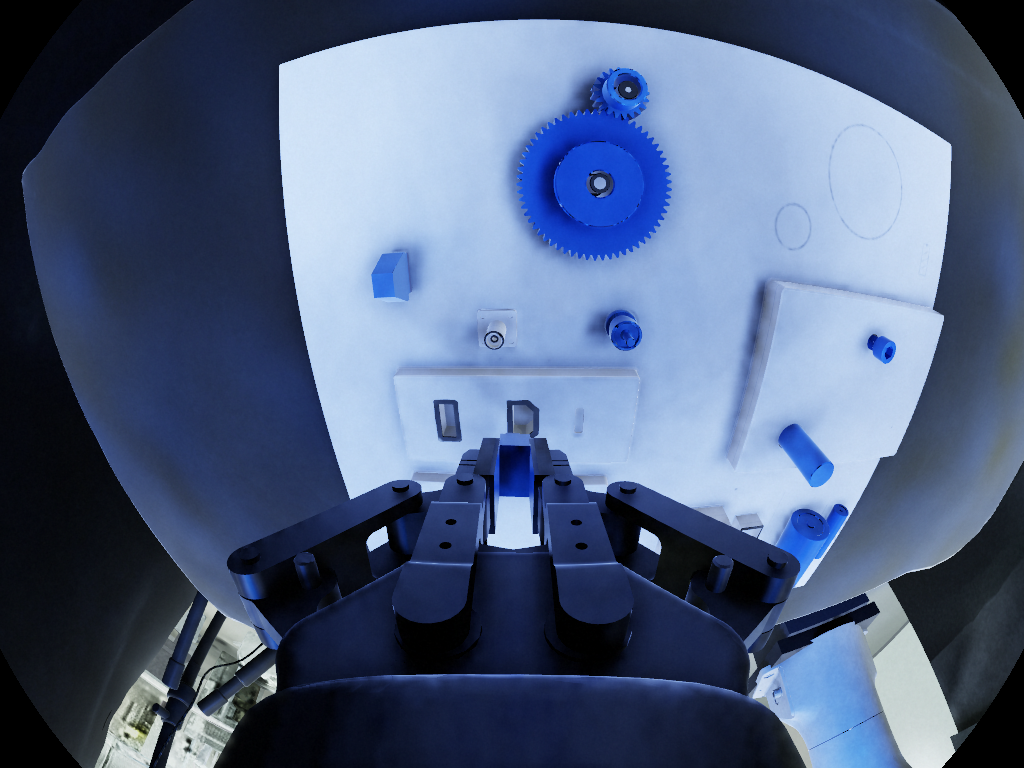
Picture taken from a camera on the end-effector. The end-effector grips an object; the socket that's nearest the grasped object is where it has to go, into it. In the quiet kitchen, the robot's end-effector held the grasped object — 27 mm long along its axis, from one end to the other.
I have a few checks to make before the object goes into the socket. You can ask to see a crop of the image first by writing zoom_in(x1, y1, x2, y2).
zoom_in(440, 390, 580, 530)
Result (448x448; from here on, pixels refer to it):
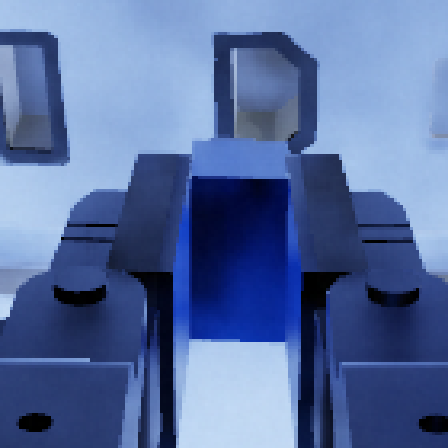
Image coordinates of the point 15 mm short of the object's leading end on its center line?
(237, 229)
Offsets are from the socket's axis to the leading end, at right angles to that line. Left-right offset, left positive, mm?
3.0 mm
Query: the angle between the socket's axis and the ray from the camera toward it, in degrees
33
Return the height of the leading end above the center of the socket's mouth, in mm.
19.9
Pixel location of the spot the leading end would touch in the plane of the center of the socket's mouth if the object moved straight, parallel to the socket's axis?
(243, 117)
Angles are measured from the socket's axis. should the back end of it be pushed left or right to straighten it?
left
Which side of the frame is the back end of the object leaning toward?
Right
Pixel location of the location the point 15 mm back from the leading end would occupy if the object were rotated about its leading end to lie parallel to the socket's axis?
(231, 263)
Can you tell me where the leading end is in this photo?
(237, 194)
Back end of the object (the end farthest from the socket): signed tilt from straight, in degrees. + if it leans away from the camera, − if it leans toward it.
-20°
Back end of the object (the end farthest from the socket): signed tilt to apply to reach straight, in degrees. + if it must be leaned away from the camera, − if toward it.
20°
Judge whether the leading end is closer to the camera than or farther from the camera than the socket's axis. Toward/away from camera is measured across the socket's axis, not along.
Farther
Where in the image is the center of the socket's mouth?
(264, 102)
